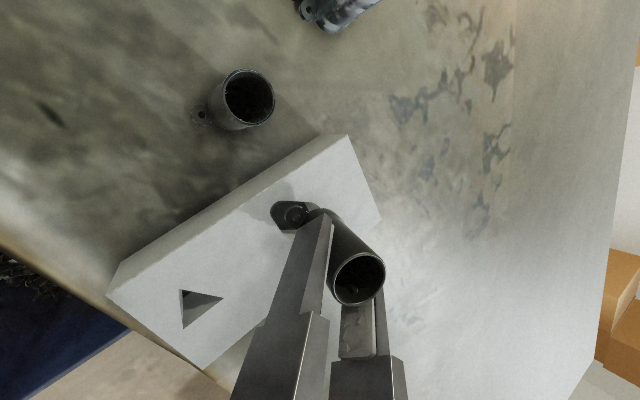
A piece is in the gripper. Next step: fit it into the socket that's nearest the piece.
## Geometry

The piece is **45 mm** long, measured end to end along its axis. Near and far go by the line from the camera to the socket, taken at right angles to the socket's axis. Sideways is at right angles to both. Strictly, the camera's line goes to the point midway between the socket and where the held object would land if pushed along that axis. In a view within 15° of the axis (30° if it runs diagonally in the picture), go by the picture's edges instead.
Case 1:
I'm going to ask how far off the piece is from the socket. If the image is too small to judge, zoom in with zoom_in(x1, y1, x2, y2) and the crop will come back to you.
zoom_in(210, 120, 410, 320)
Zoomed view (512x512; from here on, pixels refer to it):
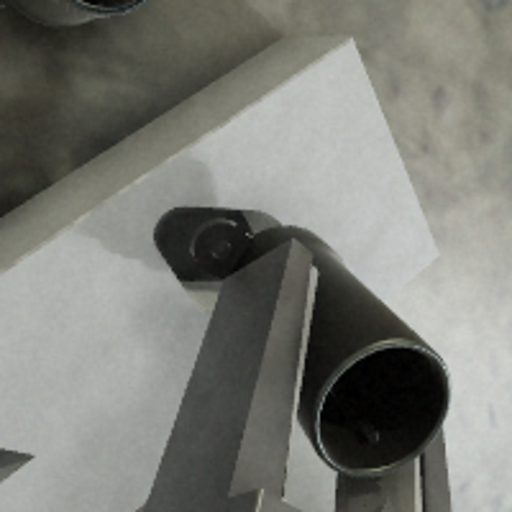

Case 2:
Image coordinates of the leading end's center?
(280, 282)

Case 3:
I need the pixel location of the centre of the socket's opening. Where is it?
(241, 266)

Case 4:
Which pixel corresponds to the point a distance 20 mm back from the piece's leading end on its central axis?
(317, 327)

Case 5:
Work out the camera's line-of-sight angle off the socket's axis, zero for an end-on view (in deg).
32 degrees

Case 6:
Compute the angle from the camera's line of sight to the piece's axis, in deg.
30 degrees

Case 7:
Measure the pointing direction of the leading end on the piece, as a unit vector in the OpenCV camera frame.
[-0.31, -0.28, 0.91]

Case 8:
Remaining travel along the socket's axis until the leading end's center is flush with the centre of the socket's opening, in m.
0.0164 m

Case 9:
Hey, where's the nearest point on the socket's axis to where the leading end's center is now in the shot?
(276, 291)

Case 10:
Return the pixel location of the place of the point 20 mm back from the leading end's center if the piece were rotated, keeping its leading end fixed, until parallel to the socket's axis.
(335, 320)

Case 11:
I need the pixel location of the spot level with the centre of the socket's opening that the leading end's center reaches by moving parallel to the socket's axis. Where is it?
(245, 257)

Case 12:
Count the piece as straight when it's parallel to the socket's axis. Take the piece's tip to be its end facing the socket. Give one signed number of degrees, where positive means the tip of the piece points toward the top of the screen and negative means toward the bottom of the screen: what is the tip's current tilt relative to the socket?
8

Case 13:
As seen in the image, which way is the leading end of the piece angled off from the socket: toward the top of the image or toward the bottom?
top

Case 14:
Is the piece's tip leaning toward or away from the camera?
It's leaning away from the camera.

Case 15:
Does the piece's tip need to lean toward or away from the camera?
It needs to lean toward the camera.
